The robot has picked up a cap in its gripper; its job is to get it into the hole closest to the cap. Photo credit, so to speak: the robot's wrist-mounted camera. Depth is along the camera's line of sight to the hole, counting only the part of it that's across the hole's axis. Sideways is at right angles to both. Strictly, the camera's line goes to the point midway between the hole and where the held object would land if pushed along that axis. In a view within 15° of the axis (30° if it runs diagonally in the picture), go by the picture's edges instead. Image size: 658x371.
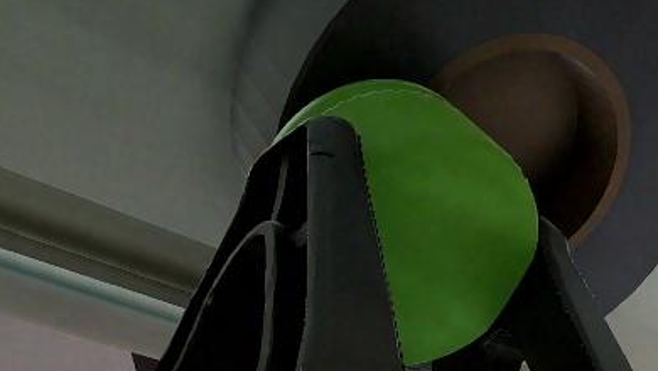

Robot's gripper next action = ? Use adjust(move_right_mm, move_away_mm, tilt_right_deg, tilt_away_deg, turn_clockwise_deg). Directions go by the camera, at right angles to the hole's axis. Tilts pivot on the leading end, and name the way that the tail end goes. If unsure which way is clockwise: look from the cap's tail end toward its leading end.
adjust(15.6, 14.1, 0, 0, 0)
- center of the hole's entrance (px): x=513, y=164
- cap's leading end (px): x=369, y=191
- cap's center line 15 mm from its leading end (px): x=414, y=244
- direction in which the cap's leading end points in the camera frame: [-0.40, -0.41, 0.82]
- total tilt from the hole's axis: 1 degree
